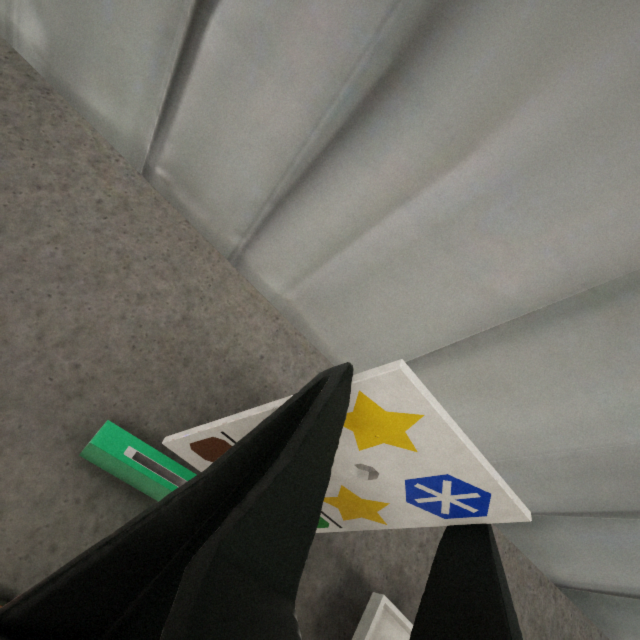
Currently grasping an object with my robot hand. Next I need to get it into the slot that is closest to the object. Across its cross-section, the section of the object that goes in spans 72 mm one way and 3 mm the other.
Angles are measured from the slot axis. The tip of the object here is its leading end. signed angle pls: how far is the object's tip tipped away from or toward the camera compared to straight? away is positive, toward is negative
-15°
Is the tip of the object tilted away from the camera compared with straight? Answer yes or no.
no
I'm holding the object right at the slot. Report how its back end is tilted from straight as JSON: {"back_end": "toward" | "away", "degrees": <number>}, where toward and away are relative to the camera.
{"back_end": "away", "degrees": 15}
